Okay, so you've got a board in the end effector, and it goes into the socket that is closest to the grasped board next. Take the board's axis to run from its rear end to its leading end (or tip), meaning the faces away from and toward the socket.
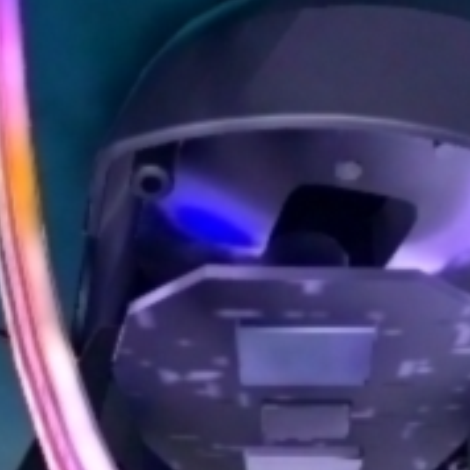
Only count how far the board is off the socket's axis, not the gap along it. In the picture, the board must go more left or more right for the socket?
More right
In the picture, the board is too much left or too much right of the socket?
Too much left
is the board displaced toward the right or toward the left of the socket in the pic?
toward the left
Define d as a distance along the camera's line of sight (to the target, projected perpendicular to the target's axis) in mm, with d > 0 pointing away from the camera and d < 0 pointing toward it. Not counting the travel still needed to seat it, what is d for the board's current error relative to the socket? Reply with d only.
-12.9
